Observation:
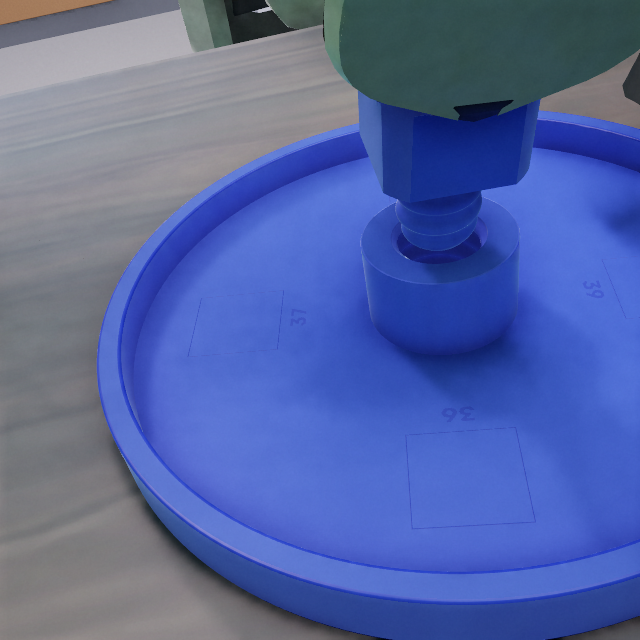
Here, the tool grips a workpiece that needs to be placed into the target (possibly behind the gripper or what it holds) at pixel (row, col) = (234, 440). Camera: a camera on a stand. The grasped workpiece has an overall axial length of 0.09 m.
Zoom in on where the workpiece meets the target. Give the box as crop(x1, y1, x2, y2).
crop(270, 90, 530, 350)
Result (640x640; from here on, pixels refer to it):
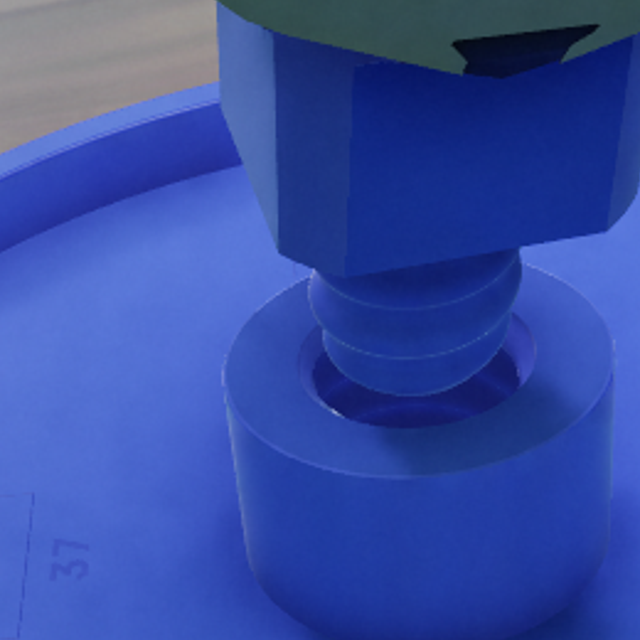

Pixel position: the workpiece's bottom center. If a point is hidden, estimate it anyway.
x=406, y=349

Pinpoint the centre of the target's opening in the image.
x=418, y=355

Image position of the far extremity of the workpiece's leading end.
x=403, y=297

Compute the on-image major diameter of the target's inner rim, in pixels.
232 px

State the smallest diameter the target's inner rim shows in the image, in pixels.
134 px

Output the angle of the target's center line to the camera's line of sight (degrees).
54 degrees

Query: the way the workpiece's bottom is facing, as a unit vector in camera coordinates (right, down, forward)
[0.07, 0.68, 0.73]

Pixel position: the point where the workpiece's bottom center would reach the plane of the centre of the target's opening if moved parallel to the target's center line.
x=407, y=378

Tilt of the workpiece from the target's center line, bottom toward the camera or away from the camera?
Away

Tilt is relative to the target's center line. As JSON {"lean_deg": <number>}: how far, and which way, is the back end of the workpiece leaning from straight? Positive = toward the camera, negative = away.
{"lean_deg": 6}

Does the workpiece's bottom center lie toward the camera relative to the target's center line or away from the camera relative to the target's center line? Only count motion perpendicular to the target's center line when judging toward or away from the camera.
Toward

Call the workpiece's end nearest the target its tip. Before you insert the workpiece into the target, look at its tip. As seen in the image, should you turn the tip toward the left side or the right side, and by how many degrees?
The right side, 5 degrees

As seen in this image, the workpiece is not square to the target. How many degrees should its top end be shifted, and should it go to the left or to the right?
5 degrees, to the left

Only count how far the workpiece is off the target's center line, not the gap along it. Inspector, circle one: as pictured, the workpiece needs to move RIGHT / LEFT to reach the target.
Right

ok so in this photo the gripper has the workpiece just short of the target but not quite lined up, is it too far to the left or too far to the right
too far to the left
